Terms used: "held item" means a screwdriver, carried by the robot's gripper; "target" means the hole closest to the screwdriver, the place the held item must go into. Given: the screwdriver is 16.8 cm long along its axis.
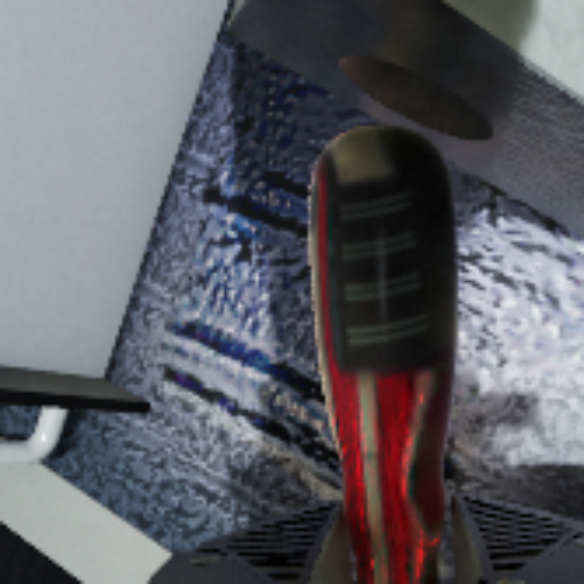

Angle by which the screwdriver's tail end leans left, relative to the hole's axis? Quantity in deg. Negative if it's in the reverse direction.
-26

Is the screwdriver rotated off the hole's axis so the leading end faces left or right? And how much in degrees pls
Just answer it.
left, 26 degrees

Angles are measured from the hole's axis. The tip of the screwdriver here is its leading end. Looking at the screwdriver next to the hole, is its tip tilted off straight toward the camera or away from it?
Its tip is tilted off away from the camera.

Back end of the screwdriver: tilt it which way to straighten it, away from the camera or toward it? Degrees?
Away from the camera, 3°

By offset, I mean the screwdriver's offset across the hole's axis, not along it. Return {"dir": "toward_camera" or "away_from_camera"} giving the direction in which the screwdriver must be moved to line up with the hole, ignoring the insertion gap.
{"dir": "toward_camera"}
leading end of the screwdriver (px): [378, 127]
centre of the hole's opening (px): [417, 101]
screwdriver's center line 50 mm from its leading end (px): [389, 366]
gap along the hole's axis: 6 mm
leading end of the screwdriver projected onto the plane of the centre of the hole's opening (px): [388, 100]
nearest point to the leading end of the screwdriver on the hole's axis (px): [406, 129]
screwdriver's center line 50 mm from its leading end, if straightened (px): [291, 348]
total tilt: 26 degrees
